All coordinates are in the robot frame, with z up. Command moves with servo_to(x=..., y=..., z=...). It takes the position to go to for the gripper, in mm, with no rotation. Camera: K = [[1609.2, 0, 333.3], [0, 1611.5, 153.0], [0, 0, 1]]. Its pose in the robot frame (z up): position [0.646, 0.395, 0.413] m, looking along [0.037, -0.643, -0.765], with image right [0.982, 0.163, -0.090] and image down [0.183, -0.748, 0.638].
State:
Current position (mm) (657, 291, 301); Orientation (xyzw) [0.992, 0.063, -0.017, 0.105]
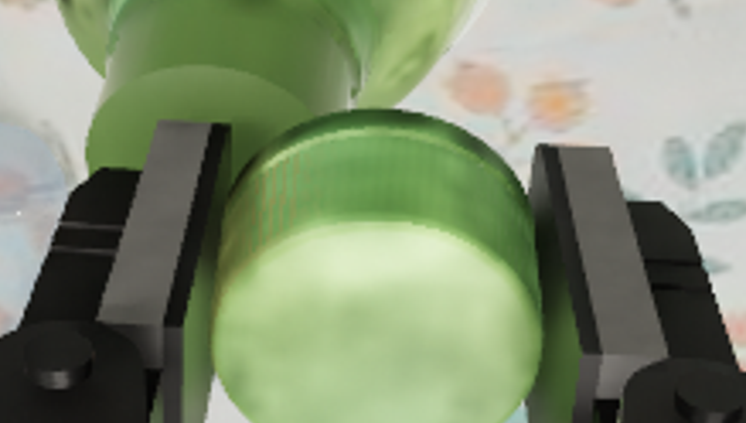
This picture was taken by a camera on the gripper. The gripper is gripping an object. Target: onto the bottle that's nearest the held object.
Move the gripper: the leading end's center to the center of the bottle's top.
servo_to(x=640, y=292, z=296)
